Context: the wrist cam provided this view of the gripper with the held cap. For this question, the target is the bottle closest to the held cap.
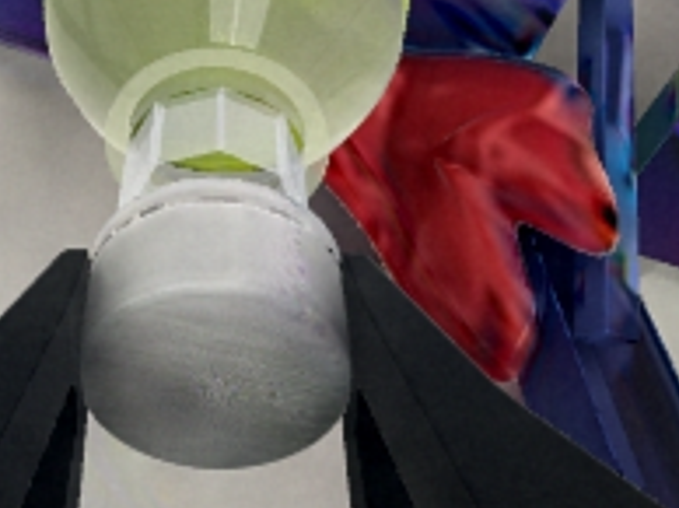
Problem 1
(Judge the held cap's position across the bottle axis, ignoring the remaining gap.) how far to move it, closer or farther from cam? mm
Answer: closer, 1.8 mm

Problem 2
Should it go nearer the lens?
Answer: Yes

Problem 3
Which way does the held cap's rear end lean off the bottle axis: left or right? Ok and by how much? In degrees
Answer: 1 deg right

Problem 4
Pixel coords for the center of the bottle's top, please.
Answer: (214, 217)

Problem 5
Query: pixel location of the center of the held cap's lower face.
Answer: (215, 275)

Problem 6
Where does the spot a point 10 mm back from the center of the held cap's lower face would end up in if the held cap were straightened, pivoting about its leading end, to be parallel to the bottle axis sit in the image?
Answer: (213, 342)

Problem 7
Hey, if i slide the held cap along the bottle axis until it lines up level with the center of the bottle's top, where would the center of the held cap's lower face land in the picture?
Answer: (216, 227)
